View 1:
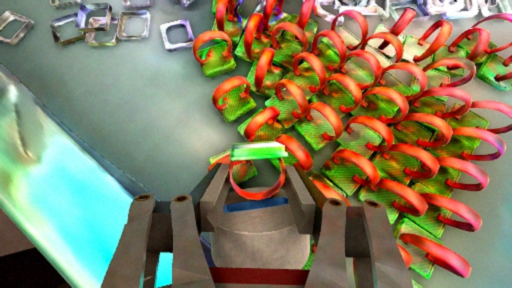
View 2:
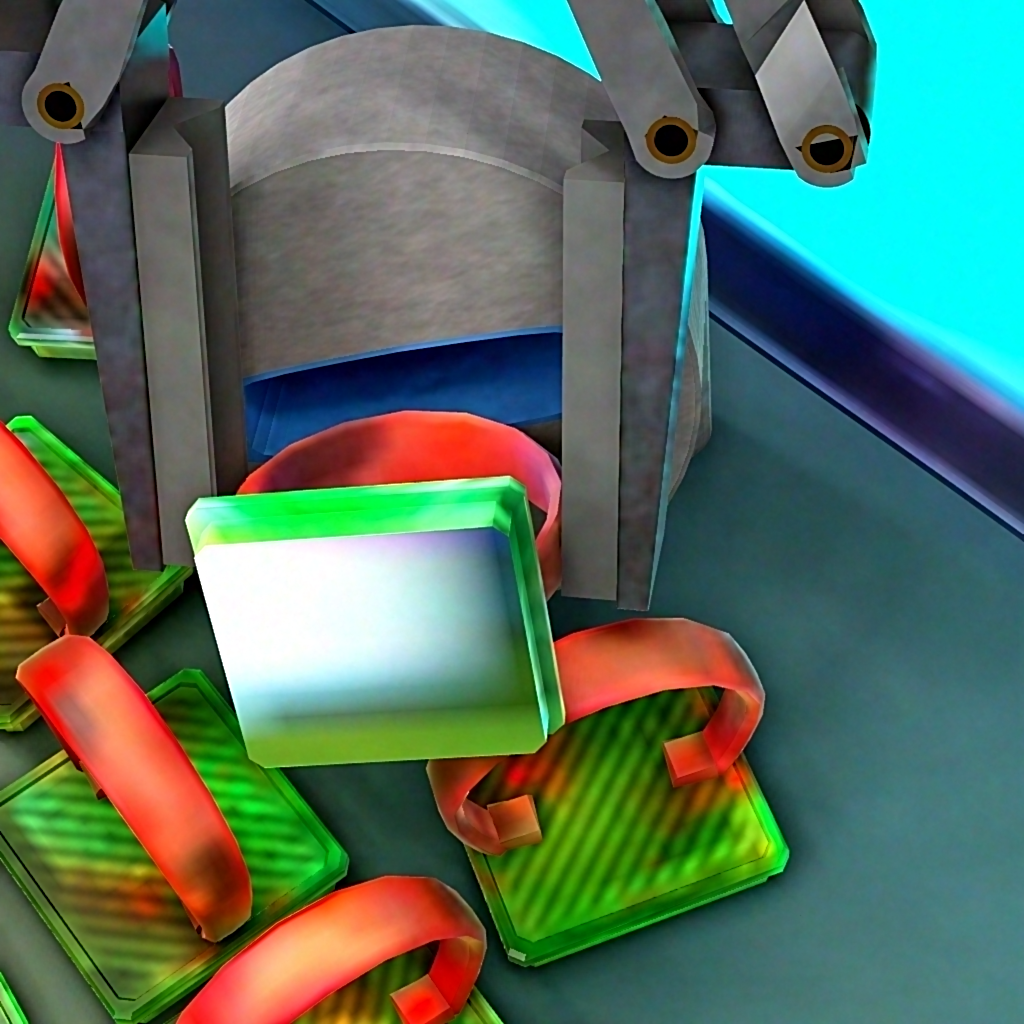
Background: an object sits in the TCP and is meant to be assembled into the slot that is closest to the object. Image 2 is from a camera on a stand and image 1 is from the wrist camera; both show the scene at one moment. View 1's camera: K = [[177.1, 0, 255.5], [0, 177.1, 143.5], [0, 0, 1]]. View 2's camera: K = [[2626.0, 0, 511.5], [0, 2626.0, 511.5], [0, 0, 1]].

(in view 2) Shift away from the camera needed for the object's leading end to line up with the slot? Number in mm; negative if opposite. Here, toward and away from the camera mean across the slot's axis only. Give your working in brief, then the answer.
View 2: leading end at [414, 440], slot at [414, 395]
View 1: leading end at [258, 198], slot at [258, 204]
Let g be the gap along the axis, d the offset away from view 2's camera, and s the offset to the right in view 2
s ≈ 1.2 mm
In view 2 it looks 6.4 mm out along the axis: 0.59 g + 0.81 d = 6.4
In view 1 it looks 4.7 mm out along the axis: 0.91 g + 0.41 d + 0.09 s = 4.7
Solving: g = 2.2 mm, d = 6.3 mm
Answer: -6.3
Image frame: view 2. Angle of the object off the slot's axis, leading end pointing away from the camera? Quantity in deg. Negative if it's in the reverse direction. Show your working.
If it were straight, the object would be seen about 37° from end-on
It's seen about 36° from end-on
Its tail end leans 37 - 36 = 1° nearer to the camera, so its leading end points further from the camera
Answer: 1
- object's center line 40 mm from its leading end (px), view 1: [256, 153]
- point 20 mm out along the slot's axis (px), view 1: [257, 181]
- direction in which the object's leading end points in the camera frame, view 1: [0.05, 0.99, 0.12]
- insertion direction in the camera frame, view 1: [0.04, 0.99, 0.11]
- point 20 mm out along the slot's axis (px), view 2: [398, 479]
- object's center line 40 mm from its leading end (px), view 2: [381, 614]
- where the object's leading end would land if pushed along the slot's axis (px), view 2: [416, 431]
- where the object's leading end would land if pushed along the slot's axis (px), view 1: [258, 200]
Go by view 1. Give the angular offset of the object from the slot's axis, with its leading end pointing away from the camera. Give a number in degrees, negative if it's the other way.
1
